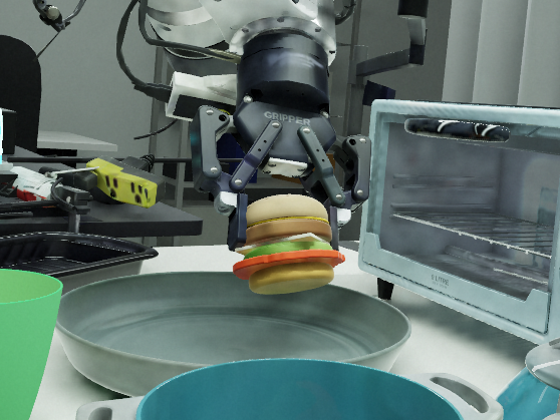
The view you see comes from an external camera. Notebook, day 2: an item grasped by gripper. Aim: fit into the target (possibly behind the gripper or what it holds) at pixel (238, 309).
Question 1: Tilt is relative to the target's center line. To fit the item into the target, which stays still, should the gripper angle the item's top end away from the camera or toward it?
Angle the top end 23 degrees toward the camera.
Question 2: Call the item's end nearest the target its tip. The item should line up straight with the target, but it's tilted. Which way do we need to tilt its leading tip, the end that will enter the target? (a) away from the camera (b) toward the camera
a
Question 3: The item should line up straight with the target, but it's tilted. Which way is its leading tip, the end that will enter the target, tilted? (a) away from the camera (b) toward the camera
b
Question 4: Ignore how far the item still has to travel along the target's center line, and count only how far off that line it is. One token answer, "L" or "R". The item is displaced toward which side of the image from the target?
R
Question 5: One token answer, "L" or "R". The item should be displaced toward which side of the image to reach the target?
L
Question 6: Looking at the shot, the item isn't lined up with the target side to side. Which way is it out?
Right
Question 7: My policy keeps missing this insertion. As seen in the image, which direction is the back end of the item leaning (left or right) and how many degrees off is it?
Left, 10 degrees
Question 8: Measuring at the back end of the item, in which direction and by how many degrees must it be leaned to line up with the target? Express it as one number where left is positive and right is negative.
-10°
